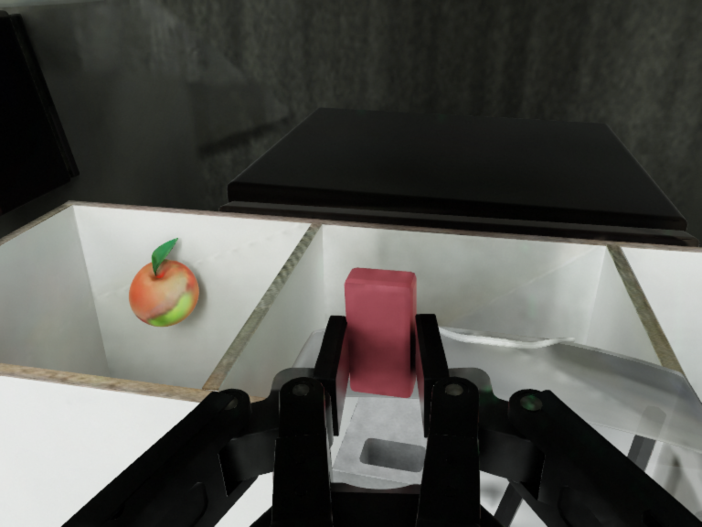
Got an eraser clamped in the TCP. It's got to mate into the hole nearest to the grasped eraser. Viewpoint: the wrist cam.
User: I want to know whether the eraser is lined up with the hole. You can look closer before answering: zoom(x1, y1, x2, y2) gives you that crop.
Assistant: zoom(170, 187, 510, 527)
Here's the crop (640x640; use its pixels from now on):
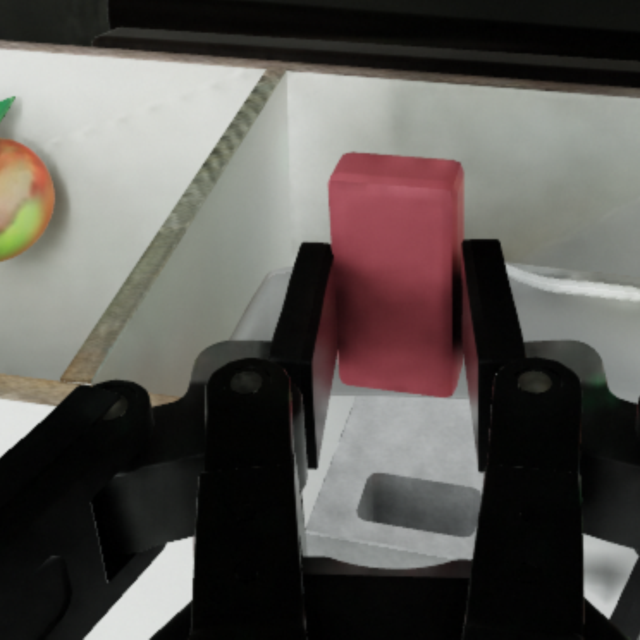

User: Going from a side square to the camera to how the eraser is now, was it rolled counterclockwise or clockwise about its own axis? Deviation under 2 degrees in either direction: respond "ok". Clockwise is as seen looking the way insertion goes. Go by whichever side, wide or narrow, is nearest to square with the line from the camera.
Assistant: Clockwise

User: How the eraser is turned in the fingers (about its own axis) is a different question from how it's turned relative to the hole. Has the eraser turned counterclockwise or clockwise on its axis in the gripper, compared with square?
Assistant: Clockwise

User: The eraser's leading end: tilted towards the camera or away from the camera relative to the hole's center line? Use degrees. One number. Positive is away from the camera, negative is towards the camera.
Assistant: 0.8

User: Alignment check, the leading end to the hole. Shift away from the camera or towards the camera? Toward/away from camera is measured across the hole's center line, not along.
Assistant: Away

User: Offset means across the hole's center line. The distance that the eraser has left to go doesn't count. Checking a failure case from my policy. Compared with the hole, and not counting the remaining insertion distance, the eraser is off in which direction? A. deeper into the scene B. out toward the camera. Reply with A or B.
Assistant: B

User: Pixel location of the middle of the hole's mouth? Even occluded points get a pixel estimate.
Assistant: [419, 503]

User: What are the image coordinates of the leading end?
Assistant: [401, 375]

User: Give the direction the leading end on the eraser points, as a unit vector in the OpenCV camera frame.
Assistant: [0.05, 0.89, 0.45]

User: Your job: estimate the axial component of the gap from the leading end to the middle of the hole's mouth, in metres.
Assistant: 0.0366

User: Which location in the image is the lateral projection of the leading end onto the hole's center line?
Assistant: [420, 358]

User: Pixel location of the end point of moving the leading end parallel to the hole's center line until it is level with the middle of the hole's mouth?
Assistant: [402, 523]

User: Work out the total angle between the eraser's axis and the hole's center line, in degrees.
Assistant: 1.3
